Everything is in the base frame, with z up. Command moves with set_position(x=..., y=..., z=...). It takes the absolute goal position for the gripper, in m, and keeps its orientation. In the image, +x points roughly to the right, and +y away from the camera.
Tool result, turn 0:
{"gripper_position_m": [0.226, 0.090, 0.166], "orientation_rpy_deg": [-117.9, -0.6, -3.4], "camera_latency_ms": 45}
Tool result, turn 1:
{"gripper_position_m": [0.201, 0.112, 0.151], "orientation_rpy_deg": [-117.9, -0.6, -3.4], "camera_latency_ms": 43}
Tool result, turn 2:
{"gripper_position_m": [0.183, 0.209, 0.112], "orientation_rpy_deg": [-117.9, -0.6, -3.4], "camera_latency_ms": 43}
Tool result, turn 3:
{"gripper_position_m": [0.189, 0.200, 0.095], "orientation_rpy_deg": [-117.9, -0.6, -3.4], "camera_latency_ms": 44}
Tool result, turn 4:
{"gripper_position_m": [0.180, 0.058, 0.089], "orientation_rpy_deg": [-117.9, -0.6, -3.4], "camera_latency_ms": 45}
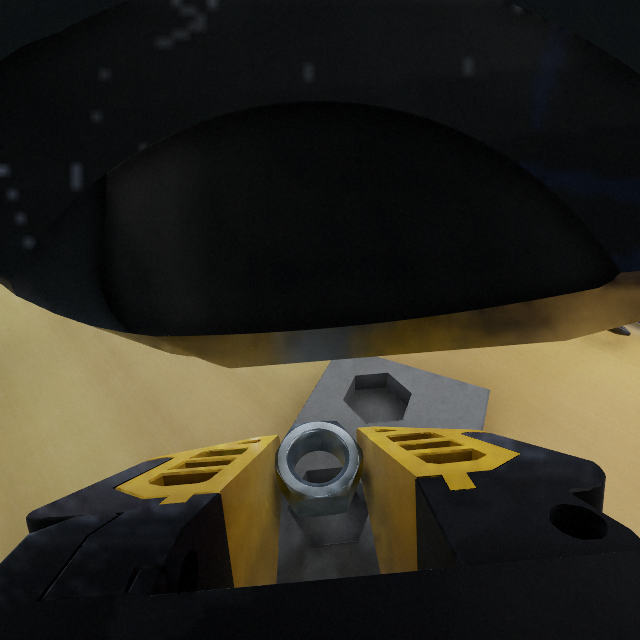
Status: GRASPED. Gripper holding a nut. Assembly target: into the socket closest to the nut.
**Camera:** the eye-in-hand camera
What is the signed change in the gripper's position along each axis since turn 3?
[-0.009, -0.142, -0.006]
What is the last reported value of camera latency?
45 ms
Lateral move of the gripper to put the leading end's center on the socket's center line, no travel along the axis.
set_position(x=0.183, y=0.058, z=0.089)
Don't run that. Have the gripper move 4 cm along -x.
set_position(x=0.140, y=0.058, z=0.089)
